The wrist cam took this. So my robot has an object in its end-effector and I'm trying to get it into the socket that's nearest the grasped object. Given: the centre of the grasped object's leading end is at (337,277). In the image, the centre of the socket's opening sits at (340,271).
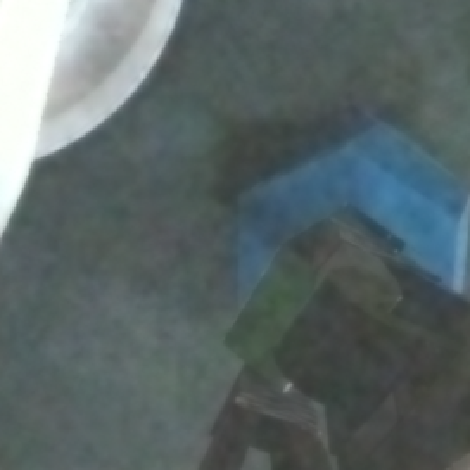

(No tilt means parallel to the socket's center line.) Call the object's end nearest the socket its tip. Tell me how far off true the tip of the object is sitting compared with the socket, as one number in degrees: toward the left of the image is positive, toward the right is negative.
-7.1°

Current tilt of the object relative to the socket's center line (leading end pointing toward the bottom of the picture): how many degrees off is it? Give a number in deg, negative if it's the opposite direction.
1.9

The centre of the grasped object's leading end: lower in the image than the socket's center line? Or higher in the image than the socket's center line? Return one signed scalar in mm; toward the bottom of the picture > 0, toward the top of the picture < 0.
-2.3

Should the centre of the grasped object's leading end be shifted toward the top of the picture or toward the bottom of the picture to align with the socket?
Down

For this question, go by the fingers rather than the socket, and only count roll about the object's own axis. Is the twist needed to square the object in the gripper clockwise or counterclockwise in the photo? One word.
clockwise

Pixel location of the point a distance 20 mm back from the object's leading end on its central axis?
(309,298)

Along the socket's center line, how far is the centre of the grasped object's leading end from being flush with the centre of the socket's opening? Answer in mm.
11.9 mm

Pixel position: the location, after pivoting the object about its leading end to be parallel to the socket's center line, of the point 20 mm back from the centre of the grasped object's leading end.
(317,302)
